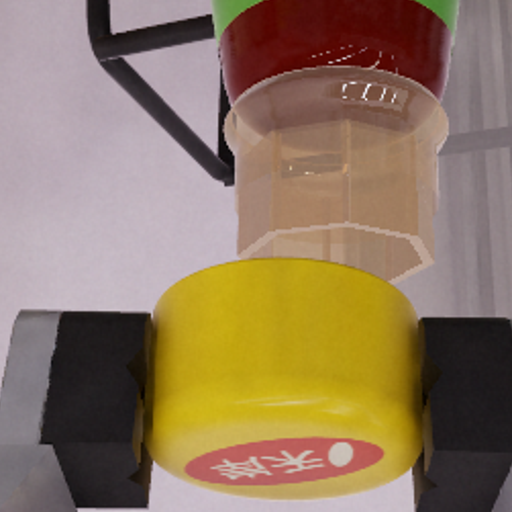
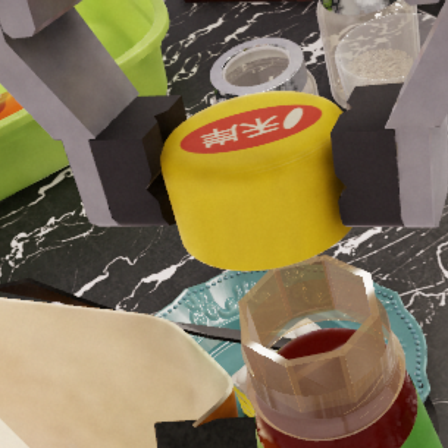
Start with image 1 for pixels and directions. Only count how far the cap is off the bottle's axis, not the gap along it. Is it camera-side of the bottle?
Yes.
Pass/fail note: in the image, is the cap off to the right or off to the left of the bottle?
Off to the left
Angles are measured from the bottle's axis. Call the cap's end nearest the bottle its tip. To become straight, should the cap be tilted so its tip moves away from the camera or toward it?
It should be tilted so its tip moves toward the camera.
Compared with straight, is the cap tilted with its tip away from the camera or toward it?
It's tilted with its tip away from the camera.
